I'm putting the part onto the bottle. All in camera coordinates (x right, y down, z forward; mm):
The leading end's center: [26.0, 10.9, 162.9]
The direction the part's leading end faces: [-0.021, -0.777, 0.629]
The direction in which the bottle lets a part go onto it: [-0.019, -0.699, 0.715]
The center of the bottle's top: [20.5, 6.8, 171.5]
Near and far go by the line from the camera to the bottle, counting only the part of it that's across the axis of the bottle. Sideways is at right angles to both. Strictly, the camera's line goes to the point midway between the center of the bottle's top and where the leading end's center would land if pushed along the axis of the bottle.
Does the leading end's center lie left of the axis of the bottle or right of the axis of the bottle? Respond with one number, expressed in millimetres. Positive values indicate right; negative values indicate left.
5.8

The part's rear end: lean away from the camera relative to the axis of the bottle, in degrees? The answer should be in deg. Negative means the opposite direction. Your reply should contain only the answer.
7

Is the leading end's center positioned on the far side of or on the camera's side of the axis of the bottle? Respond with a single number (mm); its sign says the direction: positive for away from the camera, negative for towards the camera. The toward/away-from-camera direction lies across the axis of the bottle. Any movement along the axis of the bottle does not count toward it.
-2.0

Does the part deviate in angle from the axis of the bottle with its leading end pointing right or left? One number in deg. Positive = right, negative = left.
1
